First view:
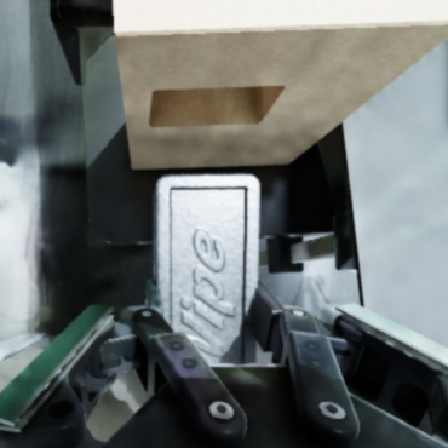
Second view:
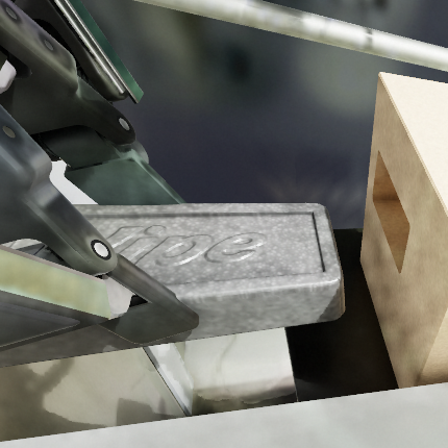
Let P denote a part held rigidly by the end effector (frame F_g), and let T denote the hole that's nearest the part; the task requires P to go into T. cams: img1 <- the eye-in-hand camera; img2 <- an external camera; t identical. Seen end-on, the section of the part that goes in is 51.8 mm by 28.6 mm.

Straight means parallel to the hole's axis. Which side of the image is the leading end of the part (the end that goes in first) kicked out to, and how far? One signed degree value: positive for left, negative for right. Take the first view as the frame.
-2°
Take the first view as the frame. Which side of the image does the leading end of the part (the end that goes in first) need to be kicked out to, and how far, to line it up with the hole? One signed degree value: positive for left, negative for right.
2°
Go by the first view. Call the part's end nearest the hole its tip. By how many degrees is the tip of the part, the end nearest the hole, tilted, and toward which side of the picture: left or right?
2° to the right
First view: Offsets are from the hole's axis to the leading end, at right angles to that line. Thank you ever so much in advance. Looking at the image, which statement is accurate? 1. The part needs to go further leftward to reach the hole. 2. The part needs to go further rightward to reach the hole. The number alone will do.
2
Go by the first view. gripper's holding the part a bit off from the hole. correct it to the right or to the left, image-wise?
to the right
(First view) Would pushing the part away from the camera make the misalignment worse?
Yes
